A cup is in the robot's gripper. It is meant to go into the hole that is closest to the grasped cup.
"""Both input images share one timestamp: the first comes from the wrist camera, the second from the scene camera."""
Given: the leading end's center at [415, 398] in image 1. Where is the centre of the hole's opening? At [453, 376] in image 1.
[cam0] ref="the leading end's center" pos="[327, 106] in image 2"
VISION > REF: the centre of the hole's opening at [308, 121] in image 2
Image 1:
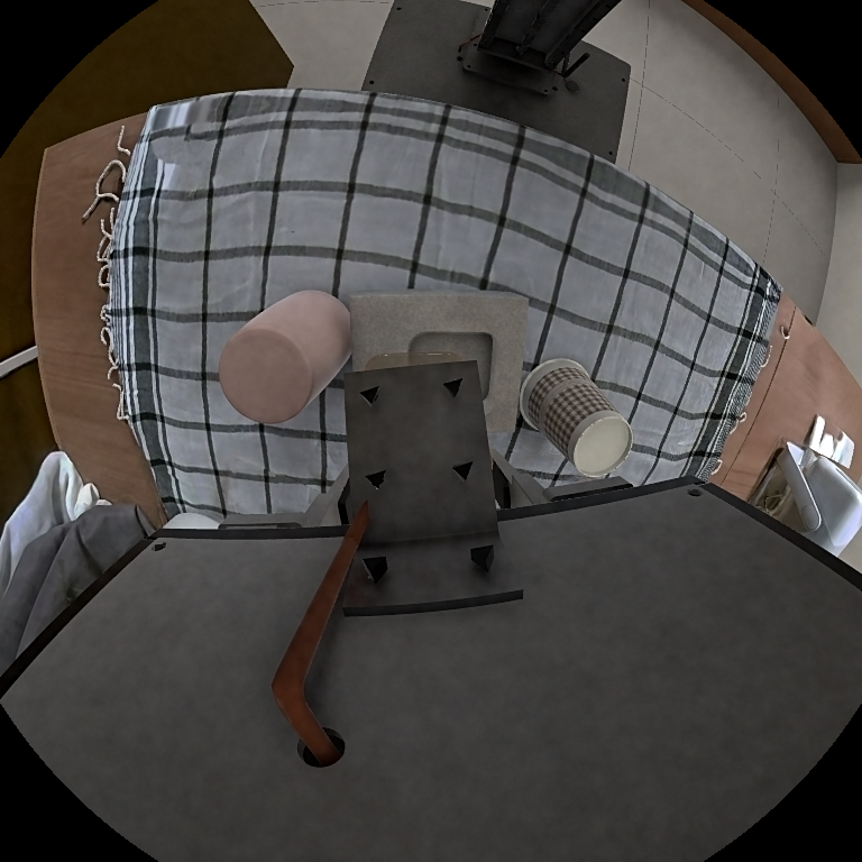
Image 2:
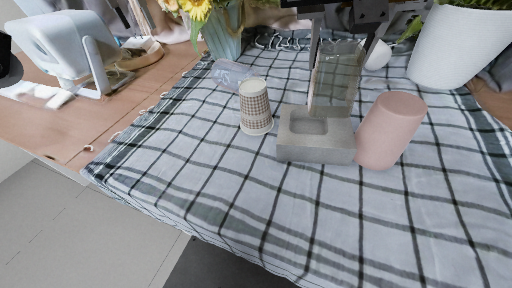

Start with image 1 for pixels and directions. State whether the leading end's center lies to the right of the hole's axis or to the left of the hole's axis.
left
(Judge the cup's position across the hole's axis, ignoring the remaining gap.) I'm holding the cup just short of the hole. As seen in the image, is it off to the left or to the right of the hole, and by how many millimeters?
To the left, 28 mm
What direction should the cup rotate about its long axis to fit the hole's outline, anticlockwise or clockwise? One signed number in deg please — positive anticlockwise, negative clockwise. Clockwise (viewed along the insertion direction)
-1.3
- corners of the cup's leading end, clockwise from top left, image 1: [361, 354], [467, 350], [463, 437], [370, 441]
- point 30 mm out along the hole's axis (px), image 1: [459, 391]
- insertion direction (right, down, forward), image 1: [-0.06, -0.46, 0.88]
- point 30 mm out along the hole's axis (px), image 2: [310, 107]
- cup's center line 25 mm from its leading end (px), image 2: [330, 93]
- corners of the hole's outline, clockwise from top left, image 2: [290, 108], [326, 110], [328, 135], [288, 133]
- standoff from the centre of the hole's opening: 29 mm
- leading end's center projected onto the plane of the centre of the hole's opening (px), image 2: [324, 120]
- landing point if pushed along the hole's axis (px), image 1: [415, 383]
